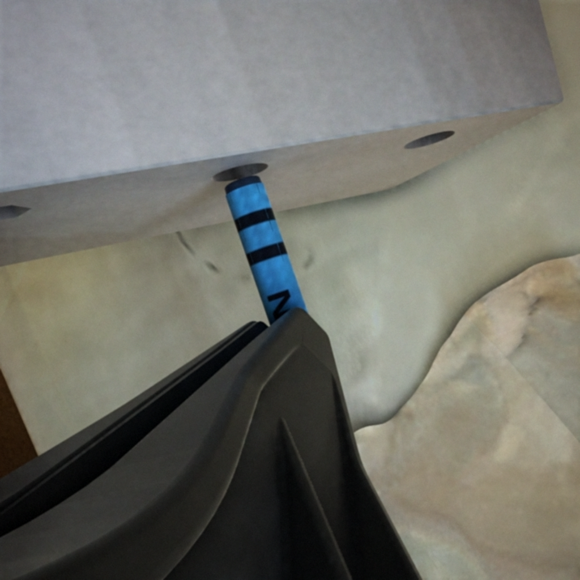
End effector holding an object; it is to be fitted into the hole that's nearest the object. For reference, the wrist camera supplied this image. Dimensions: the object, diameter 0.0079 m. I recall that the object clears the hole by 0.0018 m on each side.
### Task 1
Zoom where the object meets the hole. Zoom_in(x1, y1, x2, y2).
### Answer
zoom_in(110, 140, 330, 360)
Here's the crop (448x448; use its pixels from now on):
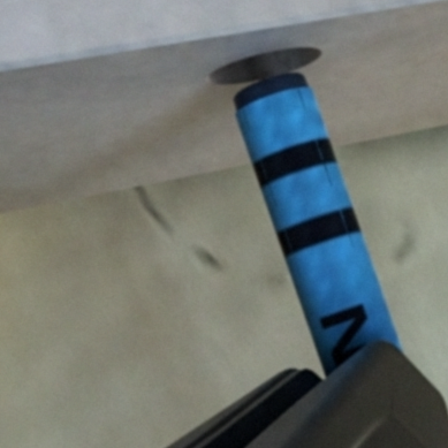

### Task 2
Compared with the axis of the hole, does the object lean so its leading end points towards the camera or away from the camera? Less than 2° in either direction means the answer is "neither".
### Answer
neither

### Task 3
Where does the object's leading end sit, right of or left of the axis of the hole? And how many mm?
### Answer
0 mm

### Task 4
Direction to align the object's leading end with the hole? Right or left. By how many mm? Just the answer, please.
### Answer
0 mm

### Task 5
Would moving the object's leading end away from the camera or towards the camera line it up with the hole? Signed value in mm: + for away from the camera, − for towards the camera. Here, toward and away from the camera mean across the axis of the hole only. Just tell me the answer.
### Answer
1

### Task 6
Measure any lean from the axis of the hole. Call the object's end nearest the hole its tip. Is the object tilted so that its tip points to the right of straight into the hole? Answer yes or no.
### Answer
no
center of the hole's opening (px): [264, 66]
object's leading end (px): [267, 84]
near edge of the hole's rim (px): [261, 53]
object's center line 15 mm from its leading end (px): [318, 231]
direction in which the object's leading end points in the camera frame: [-0.33, -0.94, 0.01]
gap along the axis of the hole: 2 mm
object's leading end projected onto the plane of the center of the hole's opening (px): [262, 65]
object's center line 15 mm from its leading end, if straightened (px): [305, 234]
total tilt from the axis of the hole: 5°
